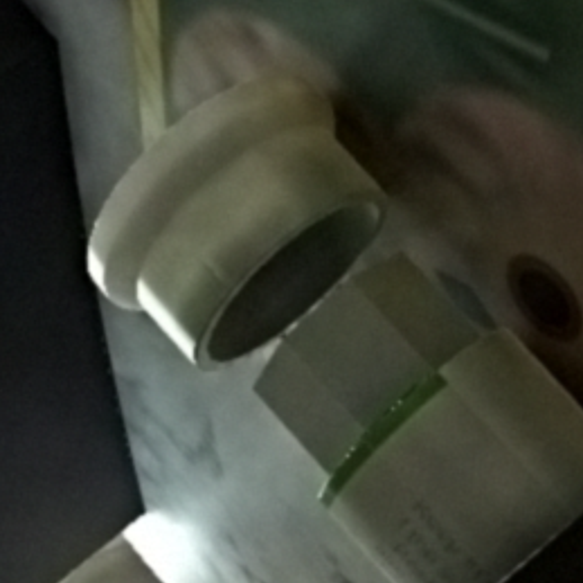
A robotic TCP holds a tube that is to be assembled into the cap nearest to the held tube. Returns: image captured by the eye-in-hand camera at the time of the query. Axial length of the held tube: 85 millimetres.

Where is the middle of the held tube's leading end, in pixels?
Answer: (333, 326)
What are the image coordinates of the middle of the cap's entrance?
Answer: (294, 283)
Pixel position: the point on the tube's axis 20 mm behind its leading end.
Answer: (450, 455)
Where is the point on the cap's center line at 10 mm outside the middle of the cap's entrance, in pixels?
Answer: (351, 346)
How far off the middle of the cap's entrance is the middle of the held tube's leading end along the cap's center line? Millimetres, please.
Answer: 6.4 mm
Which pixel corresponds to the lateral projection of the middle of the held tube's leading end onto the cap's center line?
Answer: (330, 323)
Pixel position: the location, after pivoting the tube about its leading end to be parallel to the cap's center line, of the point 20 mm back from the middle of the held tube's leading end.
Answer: (451, 454)
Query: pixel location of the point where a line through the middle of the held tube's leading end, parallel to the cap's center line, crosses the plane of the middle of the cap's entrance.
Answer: (297, 286)
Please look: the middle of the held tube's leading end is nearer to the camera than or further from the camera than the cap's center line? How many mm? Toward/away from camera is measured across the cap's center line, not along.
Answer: Further, 1.7 mm
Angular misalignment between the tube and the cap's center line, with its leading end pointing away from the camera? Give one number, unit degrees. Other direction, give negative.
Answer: 0.9
